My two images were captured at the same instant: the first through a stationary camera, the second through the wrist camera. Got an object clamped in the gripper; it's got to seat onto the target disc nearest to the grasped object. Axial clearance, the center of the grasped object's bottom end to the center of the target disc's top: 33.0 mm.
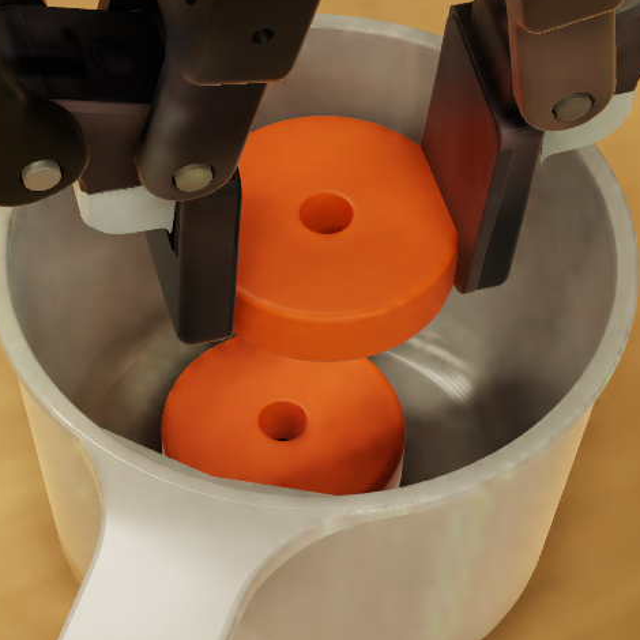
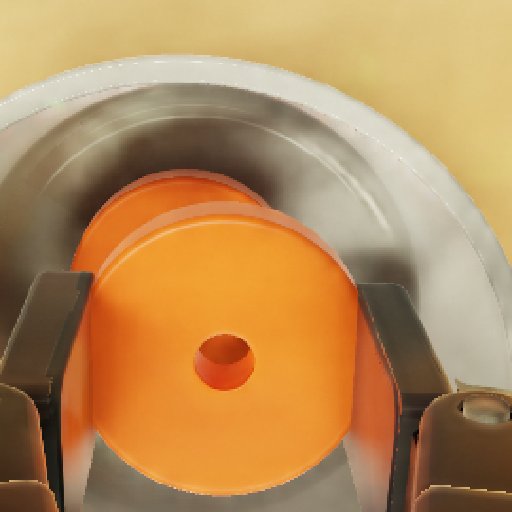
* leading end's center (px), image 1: (323, 259)
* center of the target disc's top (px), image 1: (283, 423)
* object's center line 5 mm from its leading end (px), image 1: (325, 236)
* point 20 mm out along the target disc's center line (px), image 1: (285, 341)
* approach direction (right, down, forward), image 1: [0.02, 0.59, 0.81]
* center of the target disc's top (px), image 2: (186, 294)
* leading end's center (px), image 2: (224, 338)
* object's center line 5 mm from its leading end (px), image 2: (224, 349)
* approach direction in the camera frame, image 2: [-0.07, -0.31, 0.95]
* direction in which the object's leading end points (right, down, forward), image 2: [-0.08, -0.31, 0.95]
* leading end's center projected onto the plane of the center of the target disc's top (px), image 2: (225, 277)
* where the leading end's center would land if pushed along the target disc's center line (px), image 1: (317, 399)

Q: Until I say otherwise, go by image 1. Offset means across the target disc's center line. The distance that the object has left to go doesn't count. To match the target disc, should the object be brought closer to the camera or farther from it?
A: Closer
